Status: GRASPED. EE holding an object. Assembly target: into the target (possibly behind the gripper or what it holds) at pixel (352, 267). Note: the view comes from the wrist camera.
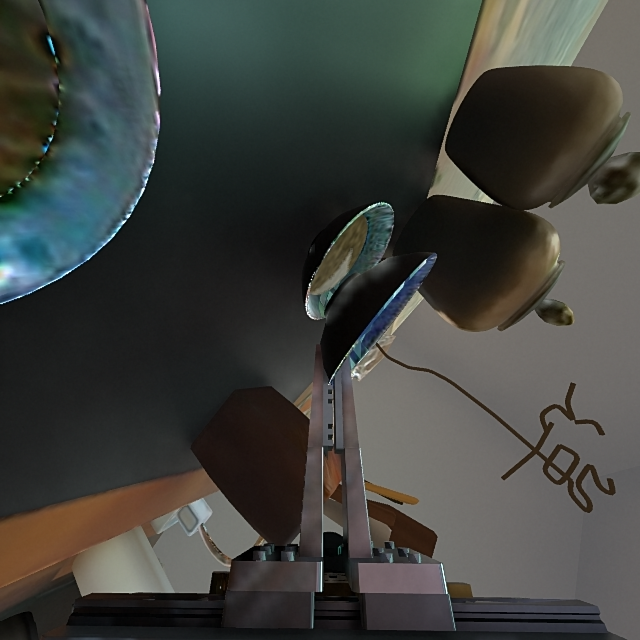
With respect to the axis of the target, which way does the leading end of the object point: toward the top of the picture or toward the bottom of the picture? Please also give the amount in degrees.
0 degrees

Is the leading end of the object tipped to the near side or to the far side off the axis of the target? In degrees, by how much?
Near side, 4 degrees

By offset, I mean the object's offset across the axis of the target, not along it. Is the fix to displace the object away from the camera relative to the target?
Yes

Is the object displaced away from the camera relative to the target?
No

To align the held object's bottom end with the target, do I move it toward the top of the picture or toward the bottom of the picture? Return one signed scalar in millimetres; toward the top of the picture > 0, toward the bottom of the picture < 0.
17

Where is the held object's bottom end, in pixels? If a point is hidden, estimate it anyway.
[341, 295]

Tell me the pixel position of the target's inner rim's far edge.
[366, 280]

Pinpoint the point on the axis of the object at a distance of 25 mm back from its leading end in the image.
[379, 323]

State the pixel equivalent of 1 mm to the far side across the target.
0.6

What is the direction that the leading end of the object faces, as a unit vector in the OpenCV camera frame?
[-0.75, -0.61, 0.27]

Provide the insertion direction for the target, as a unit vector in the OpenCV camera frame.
[-0.72, -0.60, 0.34]

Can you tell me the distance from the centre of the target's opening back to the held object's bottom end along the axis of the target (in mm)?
16 mm

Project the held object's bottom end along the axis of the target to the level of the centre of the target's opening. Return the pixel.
[319, 278]
